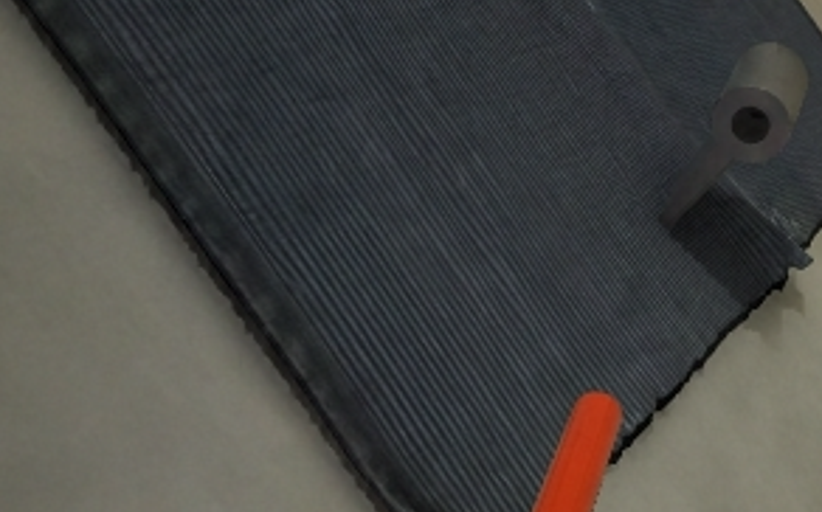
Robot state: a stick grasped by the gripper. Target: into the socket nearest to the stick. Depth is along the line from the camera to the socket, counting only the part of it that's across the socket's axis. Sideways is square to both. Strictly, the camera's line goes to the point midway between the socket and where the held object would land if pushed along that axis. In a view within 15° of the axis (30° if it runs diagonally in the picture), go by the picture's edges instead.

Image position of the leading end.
(598, 412)

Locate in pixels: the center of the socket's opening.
(750, 125)

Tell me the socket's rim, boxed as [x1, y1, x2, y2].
[731, 106, 769, 143]

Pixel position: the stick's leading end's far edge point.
(589, 432)

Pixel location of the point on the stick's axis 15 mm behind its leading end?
(580, 460)

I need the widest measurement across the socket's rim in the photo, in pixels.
39

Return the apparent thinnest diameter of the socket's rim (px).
37

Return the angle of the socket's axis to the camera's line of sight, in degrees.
21

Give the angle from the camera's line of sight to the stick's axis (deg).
31

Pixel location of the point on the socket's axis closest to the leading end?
(601, 459)

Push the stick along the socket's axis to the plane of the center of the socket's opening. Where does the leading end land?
(749, 92)

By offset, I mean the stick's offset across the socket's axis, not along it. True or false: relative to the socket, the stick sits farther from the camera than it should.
False

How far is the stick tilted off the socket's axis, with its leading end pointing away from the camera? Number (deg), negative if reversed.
3

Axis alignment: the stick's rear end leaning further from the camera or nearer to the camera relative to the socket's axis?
Nearer

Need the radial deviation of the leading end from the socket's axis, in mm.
8.9
